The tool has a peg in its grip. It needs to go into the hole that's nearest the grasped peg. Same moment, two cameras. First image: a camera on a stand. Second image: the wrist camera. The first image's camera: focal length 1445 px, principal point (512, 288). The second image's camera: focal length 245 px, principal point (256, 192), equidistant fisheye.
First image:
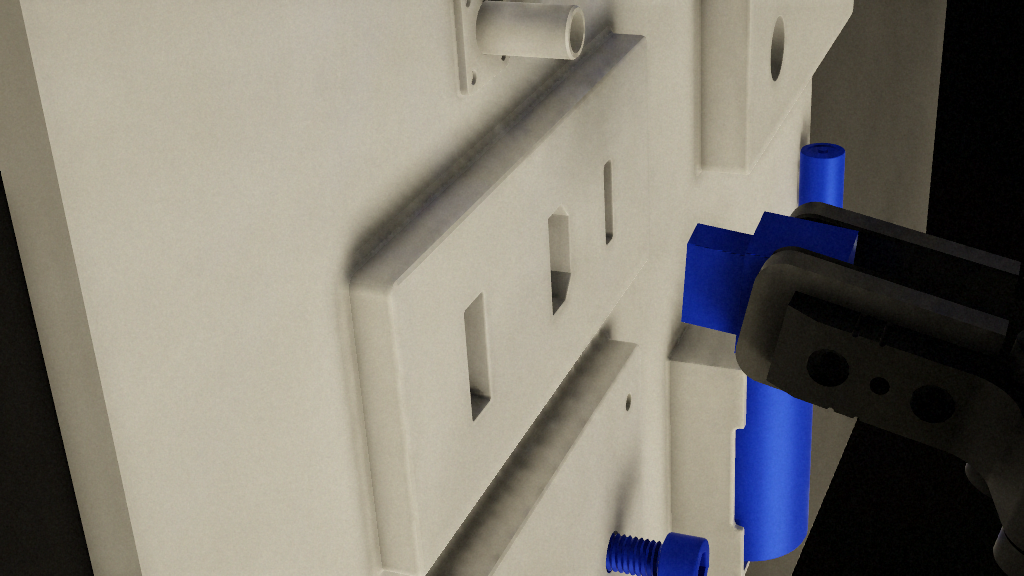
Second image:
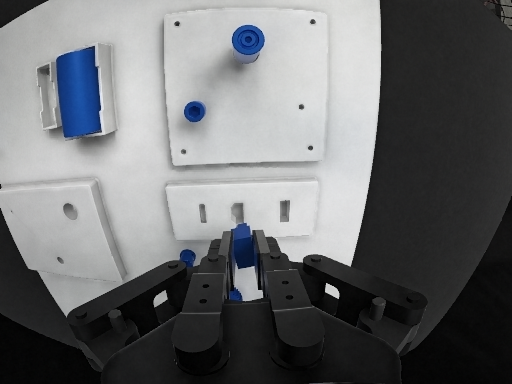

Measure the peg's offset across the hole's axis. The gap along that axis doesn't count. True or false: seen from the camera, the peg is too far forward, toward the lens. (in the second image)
False
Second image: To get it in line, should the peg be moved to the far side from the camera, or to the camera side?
To the camera side, 2.4 mm.
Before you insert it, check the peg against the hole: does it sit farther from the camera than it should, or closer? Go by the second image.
Farther
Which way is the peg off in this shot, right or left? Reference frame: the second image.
It's off to the right.
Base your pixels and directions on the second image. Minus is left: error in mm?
4.4 mm
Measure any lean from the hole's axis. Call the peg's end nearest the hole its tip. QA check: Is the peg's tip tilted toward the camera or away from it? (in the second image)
The tip is tilted 7° away from the camera.
